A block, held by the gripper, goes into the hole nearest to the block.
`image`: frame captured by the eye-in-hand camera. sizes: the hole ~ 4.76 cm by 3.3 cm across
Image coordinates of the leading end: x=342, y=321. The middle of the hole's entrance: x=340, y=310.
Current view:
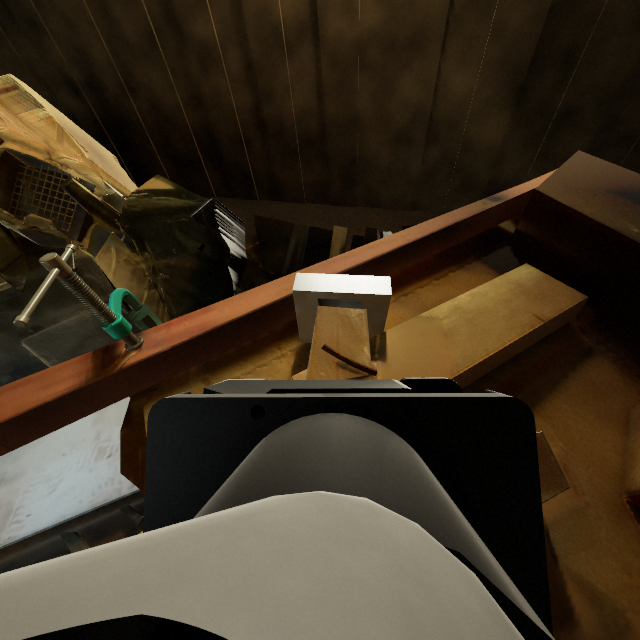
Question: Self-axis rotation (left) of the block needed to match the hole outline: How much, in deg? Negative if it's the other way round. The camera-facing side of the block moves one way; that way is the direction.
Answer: 2

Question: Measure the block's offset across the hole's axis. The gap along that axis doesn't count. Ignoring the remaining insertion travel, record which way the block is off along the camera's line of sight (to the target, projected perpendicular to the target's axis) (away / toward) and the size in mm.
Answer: Toward, 26.2 mm

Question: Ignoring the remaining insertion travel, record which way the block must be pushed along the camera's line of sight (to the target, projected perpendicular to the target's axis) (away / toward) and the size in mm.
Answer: Away, 26.2 mm

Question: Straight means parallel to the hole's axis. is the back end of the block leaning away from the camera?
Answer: no

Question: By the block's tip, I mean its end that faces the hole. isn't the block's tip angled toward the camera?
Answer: no
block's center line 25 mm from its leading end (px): x=341, y=338
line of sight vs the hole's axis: 48°
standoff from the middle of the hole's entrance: 36.8 mm
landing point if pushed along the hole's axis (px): x=344, y=292
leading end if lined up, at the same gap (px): x=338, y=337
